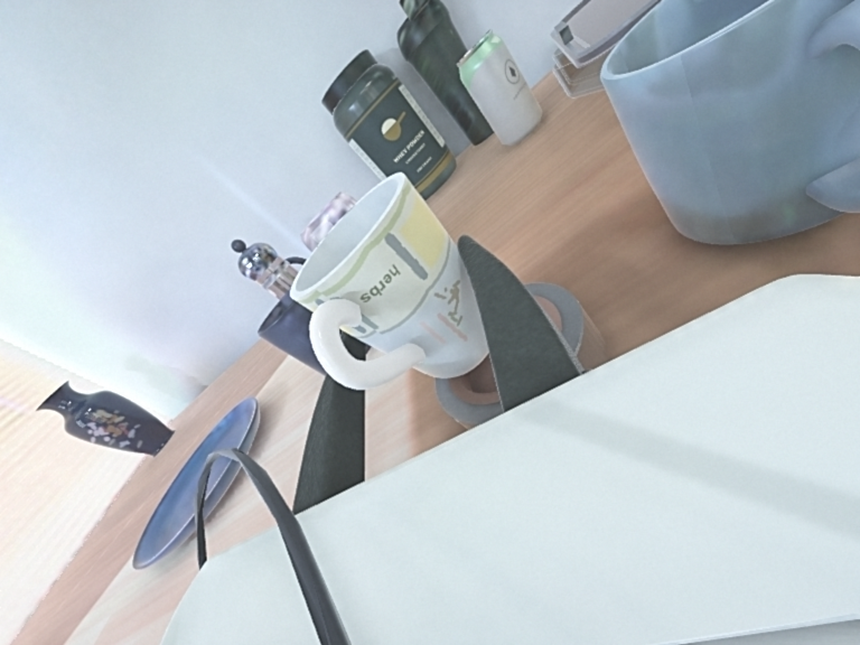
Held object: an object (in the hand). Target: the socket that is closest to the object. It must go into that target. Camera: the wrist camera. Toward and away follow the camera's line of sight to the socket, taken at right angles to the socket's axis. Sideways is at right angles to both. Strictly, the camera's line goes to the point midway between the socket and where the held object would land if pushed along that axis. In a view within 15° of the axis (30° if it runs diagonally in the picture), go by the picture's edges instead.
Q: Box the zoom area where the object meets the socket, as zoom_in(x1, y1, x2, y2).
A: zoom_in(240, 110, 620, 490)
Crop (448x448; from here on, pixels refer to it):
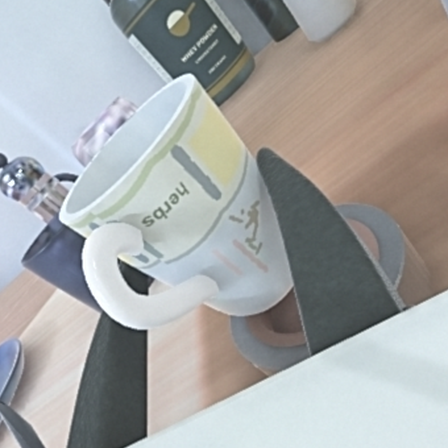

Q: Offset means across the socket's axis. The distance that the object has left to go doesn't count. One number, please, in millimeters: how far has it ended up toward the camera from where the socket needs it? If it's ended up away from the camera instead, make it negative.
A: -19.2 mm

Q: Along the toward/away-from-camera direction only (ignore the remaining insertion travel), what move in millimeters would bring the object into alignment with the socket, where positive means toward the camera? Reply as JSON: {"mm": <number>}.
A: {"mm": 19.2}

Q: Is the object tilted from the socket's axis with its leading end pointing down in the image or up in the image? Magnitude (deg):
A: 1° up

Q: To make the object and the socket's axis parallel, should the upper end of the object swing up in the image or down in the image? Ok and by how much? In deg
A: 1° up

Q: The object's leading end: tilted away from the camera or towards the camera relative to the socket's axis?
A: Away
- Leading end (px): (262,273)
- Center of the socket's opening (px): (304,277)
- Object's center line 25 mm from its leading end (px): (230,243)
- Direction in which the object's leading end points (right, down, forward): [0.64, 0.57, 0.51]
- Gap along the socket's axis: 4.4 mm
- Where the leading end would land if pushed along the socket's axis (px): (267,278)
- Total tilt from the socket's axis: 4°
